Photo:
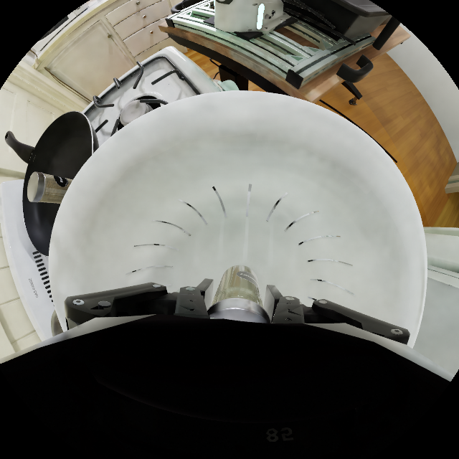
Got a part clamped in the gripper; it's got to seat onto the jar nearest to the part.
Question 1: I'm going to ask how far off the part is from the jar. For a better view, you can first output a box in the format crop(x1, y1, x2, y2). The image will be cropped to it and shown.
crop(170, 230, 290, 350)
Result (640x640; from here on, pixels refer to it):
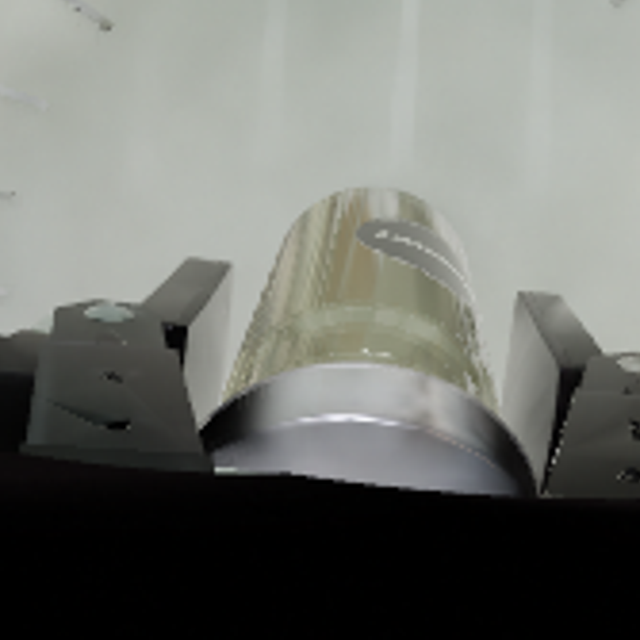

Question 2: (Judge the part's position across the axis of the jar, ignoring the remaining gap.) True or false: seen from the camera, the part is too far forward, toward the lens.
True

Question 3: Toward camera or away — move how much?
4.5 mm away from the camera.
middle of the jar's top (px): (355, 475)
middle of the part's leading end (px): (353, 521)
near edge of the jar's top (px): (366, 351)
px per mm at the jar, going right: 7.2
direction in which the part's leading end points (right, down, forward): [0.06, -0.06, 1.00]
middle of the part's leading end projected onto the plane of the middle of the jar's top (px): (360, 448)
